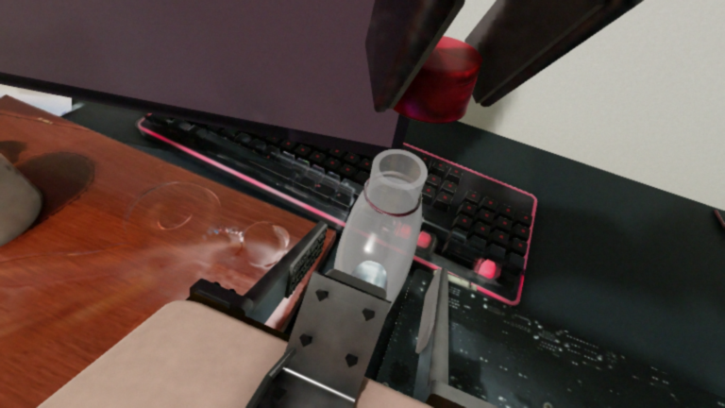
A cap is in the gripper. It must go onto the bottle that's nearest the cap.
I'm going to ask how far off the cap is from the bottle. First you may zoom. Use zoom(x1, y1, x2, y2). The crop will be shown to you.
zoom(320, 30, 560, 270)
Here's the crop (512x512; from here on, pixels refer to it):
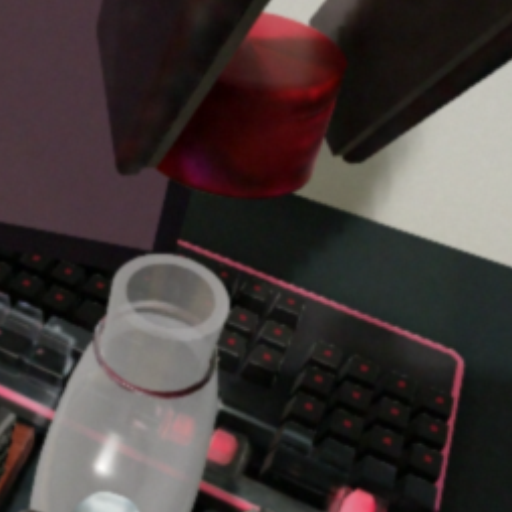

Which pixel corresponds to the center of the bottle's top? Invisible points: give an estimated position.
(170, 294)

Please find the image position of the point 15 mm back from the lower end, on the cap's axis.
(247, 61)

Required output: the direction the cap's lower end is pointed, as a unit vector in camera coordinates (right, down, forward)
[-0.07, 0.67, 0.74]

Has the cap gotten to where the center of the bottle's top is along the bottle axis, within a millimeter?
No

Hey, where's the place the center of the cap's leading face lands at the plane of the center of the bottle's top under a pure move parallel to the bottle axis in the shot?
(183, 291)

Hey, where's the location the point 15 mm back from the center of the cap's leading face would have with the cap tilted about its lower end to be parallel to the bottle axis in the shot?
(252, 65)

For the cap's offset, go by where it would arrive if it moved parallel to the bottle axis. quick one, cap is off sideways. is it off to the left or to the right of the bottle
to the right

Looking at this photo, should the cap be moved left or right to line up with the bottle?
It should be moved left.

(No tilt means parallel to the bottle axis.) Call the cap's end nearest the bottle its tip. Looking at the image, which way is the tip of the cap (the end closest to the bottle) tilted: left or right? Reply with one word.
right

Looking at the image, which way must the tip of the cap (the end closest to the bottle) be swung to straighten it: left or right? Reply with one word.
left

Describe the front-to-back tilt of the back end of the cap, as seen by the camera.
Leaning away from the camera

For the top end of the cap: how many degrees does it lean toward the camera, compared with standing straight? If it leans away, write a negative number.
-3°

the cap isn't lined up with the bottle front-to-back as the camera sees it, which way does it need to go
forward, toward the camera

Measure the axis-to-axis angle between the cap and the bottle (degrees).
5°
